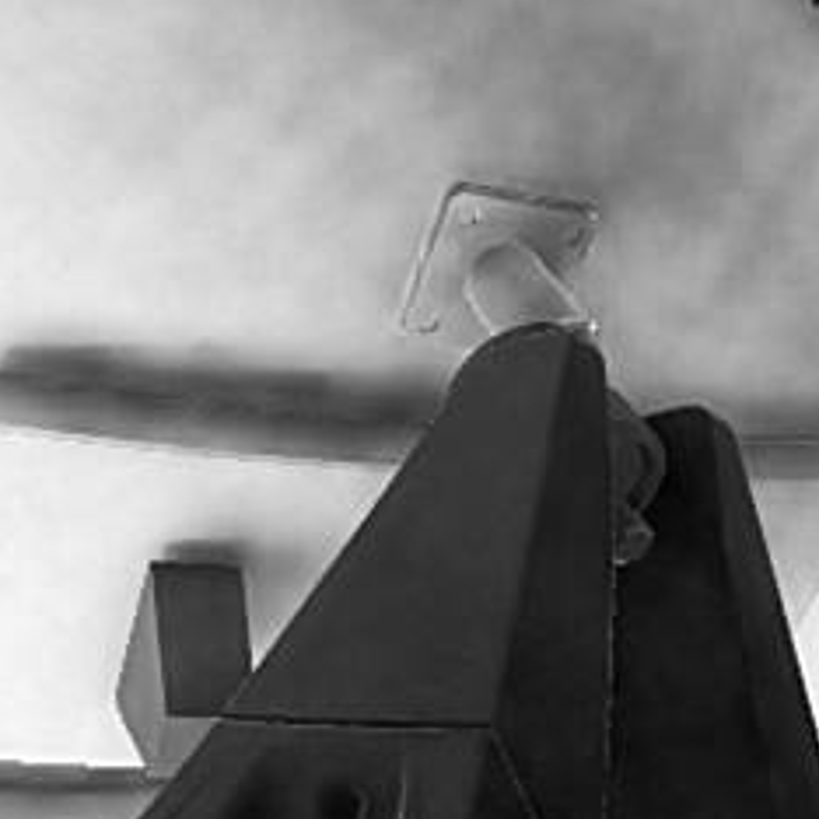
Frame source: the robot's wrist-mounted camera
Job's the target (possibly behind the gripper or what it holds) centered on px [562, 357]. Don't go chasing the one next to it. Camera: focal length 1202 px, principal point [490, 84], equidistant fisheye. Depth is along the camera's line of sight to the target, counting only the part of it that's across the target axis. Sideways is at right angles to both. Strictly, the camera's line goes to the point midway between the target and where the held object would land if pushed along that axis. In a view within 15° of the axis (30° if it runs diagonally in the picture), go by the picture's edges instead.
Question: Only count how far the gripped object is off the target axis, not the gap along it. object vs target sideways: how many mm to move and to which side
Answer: 4.8 mm, right
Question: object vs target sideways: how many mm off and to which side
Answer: 4.8 mm, left
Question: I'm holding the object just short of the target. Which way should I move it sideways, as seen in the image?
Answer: Right.
